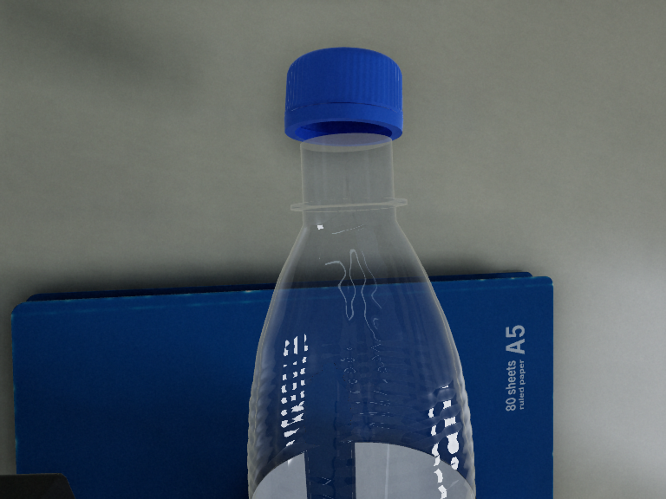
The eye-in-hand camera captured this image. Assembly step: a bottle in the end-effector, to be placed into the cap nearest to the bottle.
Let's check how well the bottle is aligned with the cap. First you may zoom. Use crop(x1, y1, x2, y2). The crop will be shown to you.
crop(120, 40, 530, 450)
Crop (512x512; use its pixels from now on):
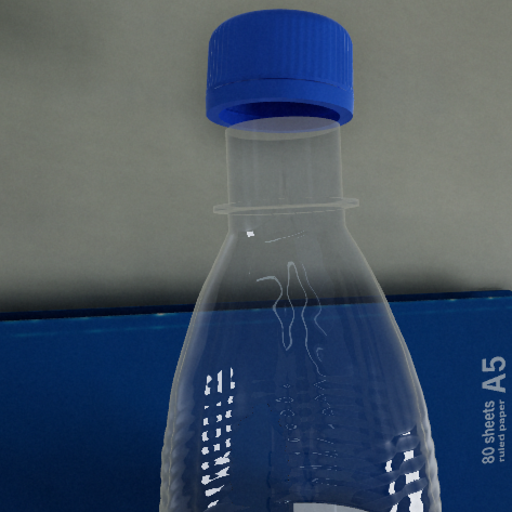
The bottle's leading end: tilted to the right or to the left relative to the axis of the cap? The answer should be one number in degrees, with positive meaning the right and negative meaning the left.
-4
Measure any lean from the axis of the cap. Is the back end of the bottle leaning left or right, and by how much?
Right, 4°
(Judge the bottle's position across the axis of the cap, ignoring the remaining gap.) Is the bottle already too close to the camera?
No
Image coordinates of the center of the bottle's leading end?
[282, 129]
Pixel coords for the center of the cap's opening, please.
[279, 117]
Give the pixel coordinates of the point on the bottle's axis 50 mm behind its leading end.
[292, 355]
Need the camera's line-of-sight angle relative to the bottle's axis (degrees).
79°
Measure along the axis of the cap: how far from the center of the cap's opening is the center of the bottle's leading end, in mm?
2 mm
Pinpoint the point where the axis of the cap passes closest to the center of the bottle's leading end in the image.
[279, 126]
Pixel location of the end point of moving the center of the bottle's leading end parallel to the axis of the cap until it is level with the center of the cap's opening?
[282, 120]
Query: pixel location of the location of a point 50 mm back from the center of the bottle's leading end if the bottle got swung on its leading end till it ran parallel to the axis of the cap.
[278, 356]
